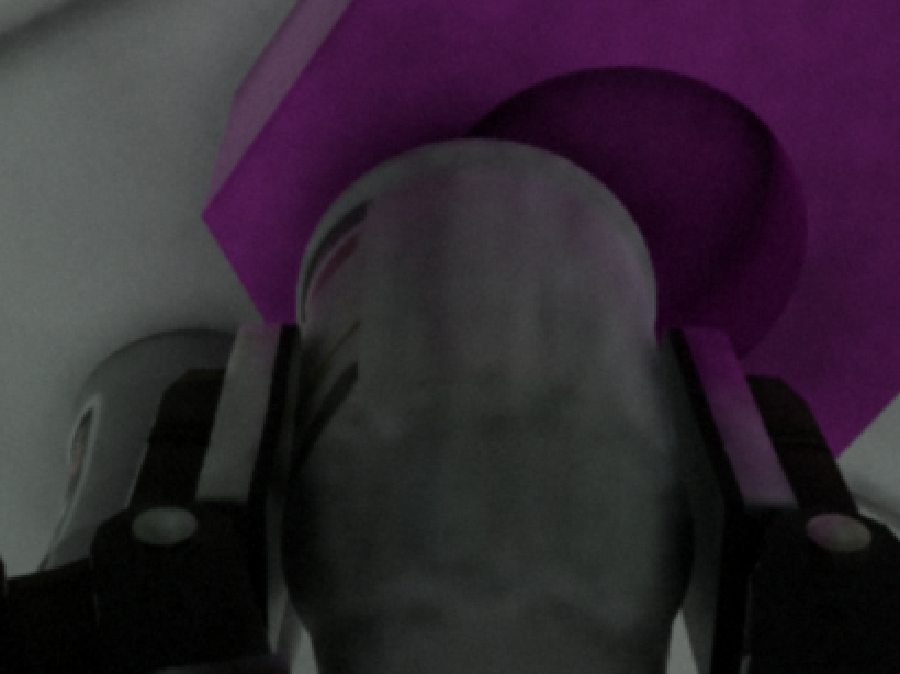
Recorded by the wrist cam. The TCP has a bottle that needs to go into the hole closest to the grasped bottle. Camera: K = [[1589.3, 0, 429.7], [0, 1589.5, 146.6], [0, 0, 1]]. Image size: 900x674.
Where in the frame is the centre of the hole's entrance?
[613, 245]
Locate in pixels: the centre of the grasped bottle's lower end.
[475, 298]
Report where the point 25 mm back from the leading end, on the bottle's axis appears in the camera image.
[480, 409]
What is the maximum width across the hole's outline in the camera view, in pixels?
389 px
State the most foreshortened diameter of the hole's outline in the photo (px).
338 px
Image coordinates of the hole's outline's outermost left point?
[421, 270]
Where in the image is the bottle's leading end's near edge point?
[450, 136]
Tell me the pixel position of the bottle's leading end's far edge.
[499, 447]
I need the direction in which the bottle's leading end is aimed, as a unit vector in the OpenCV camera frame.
[0.00, -0.39, 0.92]
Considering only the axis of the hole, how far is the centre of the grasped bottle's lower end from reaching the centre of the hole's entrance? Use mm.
6 mm
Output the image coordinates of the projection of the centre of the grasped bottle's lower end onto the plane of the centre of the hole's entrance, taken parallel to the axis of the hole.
[474, 275]
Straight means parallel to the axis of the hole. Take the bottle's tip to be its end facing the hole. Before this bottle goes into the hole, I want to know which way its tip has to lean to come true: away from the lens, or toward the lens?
Toward the lens
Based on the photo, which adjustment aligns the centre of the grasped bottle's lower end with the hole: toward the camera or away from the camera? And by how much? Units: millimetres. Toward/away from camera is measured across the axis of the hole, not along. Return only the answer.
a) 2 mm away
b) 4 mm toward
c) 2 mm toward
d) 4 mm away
c
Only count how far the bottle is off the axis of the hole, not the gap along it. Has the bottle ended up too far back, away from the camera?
Yes
